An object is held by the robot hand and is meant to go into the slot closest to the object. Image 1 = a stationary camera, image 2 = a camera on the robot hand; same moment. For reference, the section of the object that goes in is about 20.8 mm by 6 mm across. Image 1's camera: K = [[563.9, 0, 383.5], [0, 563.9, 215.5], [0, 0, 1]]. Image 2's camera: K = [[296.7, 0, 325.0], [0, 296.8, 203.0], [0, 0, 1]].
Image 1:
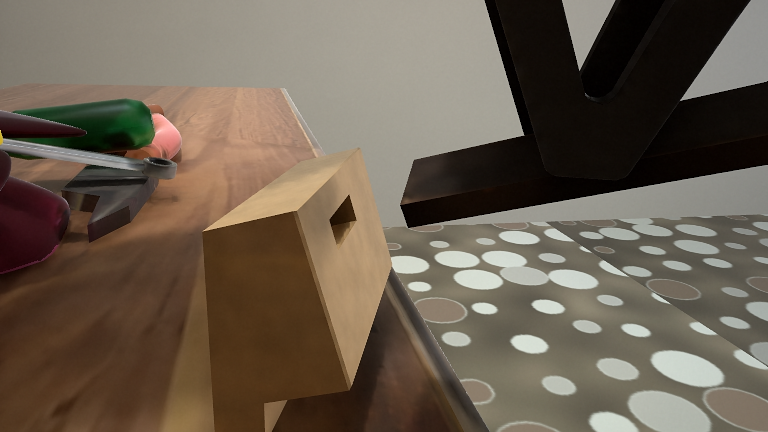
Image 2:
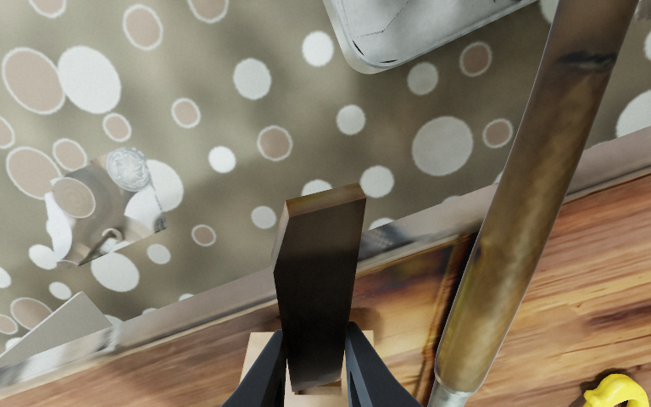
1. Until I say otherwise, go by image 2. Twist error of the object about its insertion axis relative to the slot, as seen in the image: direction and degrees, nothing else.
counterclockwise 15°

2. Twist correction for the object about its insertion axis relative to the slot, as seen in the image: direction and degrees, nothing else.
clockwise 15°

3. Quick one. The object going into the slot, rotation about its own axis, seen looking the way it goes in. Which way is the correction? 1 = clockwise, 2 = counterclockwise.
1

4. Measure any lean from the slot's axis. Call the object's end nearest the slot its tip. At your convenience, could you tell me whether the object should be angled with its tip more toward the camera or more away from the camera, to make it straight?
Toward

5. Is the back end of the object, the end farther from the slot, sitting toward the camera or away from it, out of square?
Toward the camera

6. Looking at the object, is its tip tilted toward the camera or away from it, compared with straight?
away

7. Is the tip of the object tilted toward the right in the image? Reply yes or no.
no

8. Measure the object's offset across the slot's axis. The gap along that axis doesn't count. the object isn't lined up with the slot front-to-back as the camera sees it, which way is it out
forward, toward the camera

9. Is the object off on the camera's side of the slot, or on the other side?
the camera's side

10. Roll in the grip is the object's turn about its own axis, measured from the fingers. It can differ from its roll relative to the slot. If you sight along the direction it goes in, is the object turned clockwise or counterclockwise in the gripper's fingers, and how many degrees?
Counterclockwise, 12 degrees

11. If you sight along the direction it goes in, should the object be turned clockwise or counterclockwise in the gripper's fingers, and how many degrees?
Clockwise, 12 degrees
